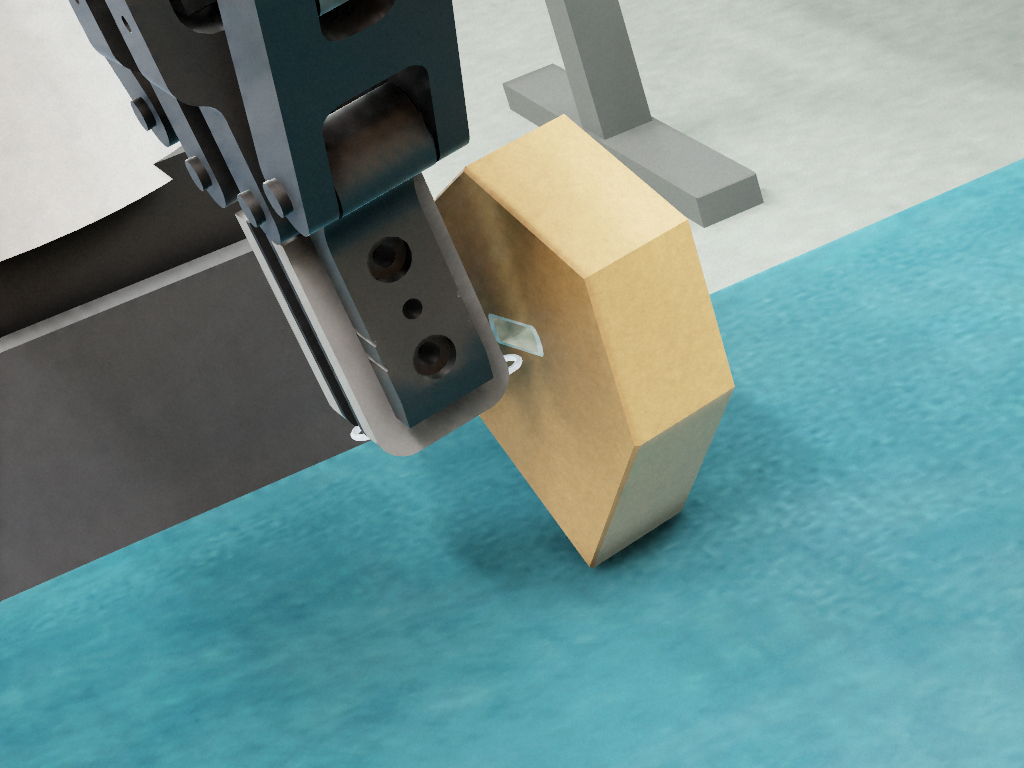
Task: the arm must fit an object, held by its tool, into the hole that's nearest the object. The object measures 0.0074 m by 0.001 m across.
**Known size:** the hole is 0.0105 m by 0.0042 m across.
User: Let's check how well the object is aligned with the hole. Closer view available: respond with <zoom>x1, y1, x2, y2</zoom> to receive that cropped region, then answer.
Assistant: <zoom>460, 290, 580, 410</zoom>
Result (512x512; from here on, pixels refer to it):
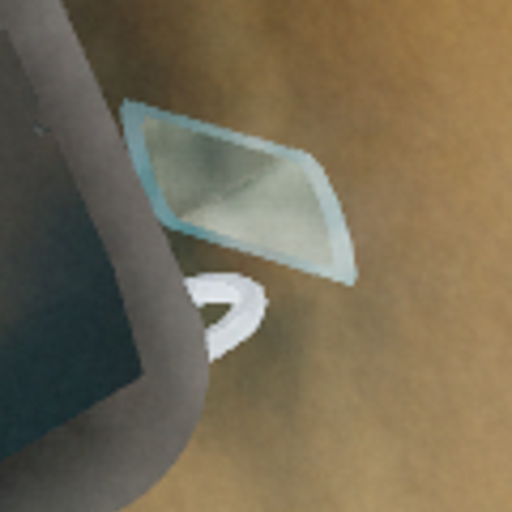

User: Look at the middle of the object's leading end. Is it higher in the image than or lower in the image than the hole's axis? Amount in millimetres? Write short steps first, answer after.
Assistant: Leading end at (255, 286), hole at (237, 191)
Gap along the axis ≈ 0.8 mm
Pushed straight in, it lands at (272, 276)
Its miss has a component of 91.5 px toward the bottom of the picture
Scale that way ≈ 28.92 px/mm
Offset = 91.5 / 28.92 = 3.2 mm
Final answer: lower, 3.2 mm

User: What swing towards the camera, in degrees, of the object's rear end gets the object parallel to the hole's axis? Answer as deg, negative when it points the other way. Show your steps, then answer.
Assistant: If it were straight, the object would be seen about 63° from end-on
It's seen about 73° from end-on
Its rear end leans 73 - 63 = 10° further from the camera, so its leading end points nearer to the camera
Final answer: +10

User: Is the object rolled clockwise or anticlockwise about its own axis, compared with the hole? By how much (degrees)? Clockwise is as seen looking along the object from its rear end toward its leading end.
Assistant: anticlockwise, 5 deg

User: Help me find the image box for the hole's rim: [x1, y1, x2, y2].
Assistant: [142, 119, 333, 264]

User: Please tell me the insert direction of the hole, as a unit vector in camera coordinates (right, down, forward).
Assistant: [0.77, -0.46, 0.44]

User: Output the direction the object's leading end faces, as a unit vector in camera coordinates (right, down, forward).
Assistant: [0.86, -0.43, 0.28]
